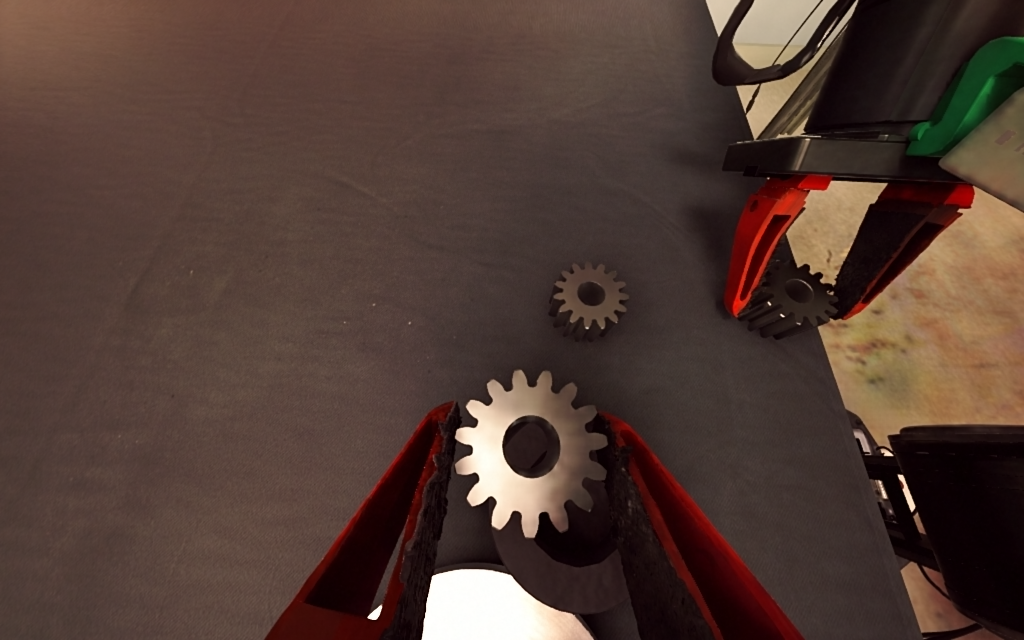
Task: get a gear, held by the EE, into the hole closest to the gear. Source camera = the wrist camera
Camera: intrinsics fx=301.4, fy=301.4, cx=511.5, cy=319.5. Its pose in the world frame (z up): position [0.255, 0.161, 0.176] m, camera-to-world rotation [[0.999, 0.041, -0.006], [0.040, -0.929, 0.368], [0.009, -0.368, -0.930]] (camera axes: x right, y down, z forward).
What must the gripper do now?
Move the gear 21 mm to the right and 22 mm toward the bottom of the picture. Then guide it straight in.

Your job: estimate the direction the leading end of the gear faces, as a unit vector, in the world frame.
[0.00, 0.00, -1.00]

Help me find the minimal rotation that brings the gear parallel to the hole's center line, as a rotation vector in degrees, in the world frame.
[0, 0, 0]

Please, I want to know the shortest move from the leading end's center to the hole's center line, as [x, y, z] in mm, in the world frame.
[22.0, -20.7, 0.0]

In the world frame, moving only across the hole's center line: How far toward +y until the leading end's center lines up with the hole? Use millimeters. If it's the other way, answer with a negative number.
-21

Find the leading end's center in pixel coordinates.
(525, 444)

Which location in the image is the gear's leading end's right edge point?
(586, 444)

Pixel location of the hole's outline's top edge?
(571, 442)

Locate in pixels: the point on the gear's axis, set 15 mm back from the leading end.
(528, 445)

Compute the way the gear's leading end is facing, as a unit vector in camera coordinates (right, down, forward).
[-0.01, 0.37, 0.93]

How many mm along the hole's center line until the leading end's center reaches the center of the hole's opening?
Can't tell exactly when looking along the axis: roughly 15 to 30 mm. A look from the side would settle it.

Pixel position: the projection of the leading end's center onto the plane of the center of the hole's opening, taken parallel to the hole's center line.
(522, 443)

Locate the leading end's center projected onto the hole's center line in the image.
(592, 516)
